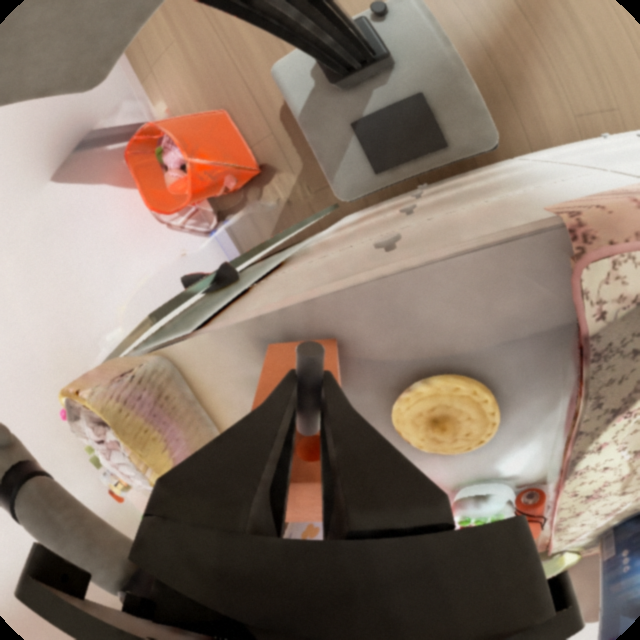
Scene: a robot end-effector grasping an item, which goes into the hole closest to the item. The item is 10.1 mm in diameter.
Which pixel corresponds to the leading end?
(308, 429)
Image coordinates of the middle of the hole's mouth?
(312, 447)
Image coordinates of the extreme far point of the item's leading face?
(306, 420)
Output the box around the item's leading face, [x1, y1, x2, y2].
[296, 420, 319, 438]
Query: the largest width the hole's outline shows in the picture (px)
34
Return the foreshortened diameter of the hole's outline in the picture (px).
27
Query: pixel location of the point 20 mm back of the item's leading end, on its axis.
(309, 397)
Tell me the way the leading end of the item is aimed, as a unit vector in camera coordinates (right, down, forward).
[-0.04, 0.86, 0.52]
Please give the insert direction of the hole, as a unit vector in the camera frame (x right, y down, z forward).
[0.12, 0.86, 0.50]
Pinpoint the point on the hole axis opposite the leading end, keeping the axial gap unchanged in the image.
(310, 436)
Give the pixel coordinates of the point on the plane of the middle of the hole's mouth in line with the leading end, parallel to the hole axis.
(311, 441)
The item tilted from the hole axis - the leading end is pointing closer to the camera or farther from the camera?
farther
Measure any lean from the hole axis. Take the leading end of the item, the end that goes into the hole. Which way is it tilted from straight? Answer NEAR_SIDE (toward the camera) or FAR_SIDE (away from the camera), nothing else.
FAR_SIDE
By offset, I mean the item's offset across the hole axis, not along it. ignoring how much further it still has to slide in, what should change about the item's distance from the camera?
make it closer
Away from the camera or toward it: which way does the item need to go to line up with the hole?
toward
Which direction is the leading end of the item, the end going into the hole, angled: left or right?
left
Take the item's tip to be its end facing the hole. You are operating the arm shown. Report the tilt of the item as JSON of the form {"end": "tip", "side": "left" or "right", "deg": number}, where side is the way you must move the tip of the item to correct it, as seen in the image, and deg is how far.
{"end": "tip", "side": "right", "deg": 9}
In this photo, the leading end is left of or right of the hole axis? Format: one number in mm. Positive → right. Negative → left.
0
